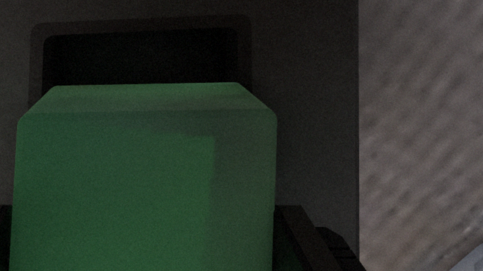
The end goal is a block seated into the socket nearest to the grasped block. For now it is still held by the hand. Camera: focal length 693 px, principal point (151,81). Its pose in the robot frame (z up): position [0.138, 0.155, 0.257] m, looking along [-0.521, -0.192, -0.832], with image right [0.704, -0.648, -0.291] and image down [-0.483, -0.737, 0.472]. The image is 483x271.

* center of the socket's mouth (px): (136,124)
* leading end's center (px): (139,175)
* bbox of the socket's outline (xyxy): [31, 27, 240, 221]
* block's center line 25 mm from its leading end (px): (139,201)
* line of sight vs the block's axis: 15 deg
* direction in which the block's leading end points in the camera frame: [-0.02, -0.12, 0.99]
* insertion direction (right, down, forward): [-0.03, -0.08, 1.00]
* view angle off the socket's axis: 8 deg
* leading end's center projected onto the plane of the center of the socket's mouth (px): (139,172)

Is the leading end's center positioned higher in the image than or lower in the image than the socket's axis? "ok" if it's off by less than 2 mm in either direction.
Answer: lower

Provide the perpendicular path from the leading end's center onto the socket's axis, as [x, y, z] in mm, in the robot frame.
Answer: [6.7, 10.7, -5.4]

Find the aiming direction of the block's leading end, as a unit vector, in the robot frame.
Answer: [-0.47, -0.09, -0.88]

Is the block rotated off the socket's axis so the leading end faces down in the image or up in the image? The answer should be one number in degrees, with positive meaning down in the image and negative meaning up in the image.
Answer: -3

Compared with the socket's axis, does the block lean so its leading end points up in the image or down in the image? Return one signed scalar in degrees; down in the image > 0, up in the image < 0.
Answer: -3

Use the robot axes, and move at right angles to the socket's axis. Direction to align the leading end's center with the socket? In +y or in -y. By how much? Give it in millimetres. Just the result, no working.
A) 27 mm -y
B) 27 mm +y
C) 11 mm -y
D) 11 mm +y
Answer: D

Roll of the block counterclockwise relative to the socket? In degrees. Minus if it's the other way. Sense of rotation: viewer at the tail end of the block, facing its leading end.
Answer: -2
